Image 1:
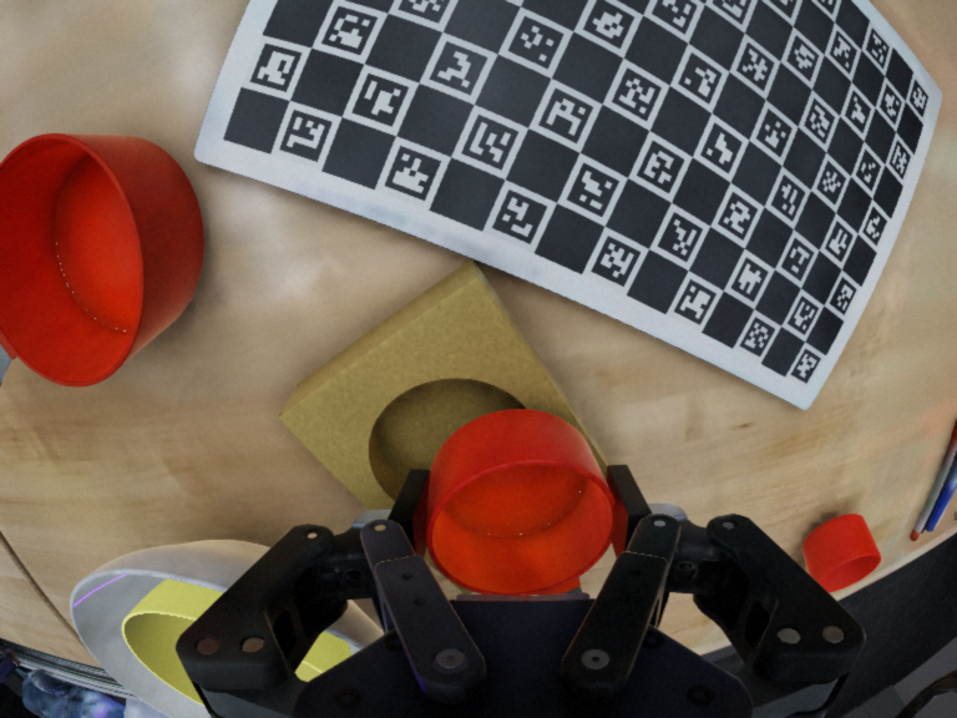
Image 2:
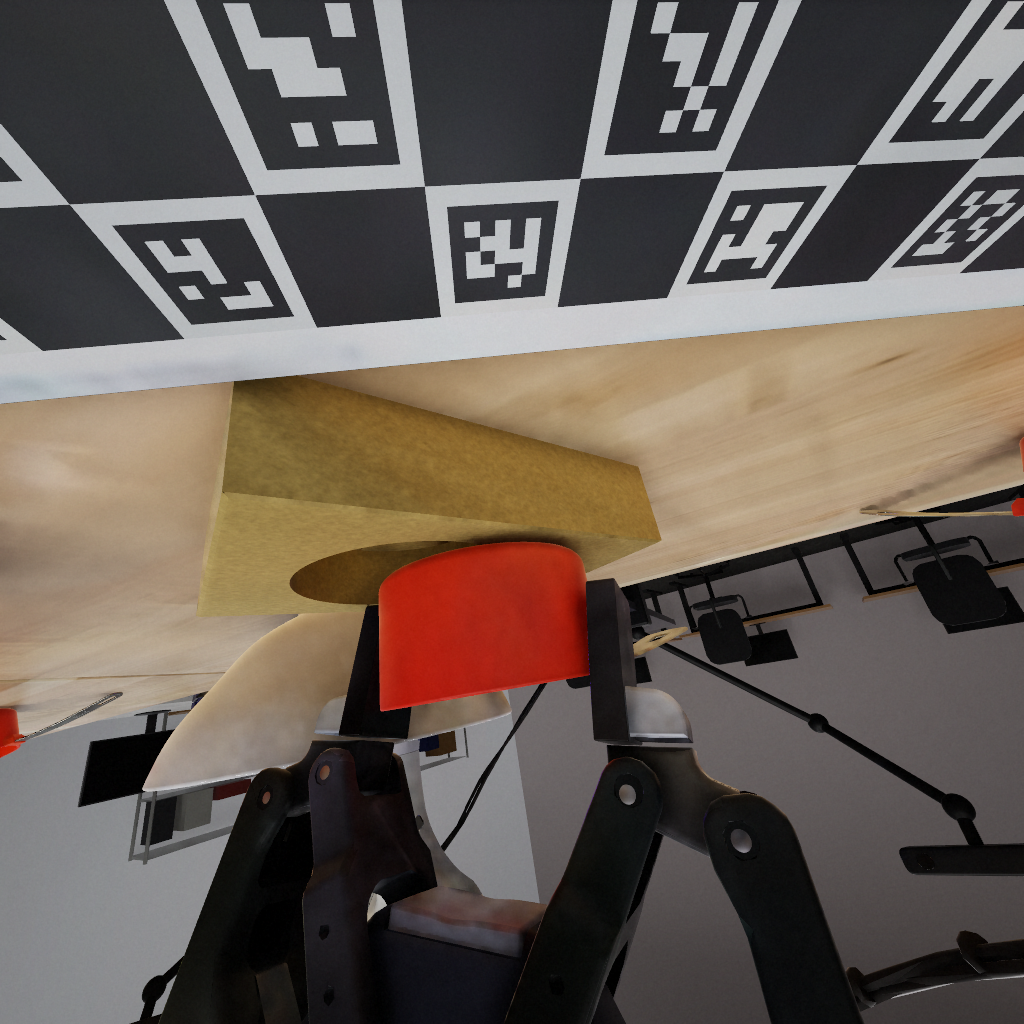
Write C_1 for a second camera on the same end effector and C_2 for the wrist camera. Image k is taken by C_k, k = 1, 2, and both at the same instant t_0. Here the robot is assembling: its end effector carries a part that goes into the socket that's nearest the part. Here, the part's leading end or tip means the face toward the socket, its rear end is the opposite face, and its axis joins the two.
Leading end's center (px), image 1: x=511, y=476
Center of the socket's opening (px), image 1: x=455, y=456
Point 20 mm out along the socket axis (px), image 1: x=456, y=490
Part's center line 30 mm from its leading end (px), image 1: x=523, y=531
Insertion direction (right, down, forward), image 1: [-0.07, -0.40, 0.91]
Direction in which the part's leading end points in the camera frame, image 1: [-0.07, -0.40, 0.91]
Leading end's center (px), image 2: x=482, y=573
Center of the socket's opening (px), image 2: x=407, y=578
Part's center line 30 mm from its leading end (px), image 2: x=496, y=676
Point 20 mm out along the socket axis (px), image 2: x=412, y=646
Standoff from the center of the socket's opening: 2.0 mm
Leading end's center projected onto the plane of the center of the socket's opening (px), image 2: x=481, y=567
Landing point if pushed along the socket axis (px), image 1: x=511, y=473
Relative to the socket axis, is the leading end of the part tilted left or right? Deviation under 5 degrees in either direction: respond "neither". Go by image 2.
neither
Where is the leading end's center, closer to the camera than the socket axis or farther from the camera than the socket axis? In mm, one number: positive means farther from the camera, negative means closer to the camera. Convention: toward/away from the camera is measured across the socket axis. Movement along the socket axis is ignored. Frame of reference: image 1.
11.3
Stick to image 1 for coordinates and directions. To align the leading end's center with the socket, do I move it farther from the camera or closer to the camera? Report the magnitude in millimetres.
Closer, 11.3 mm
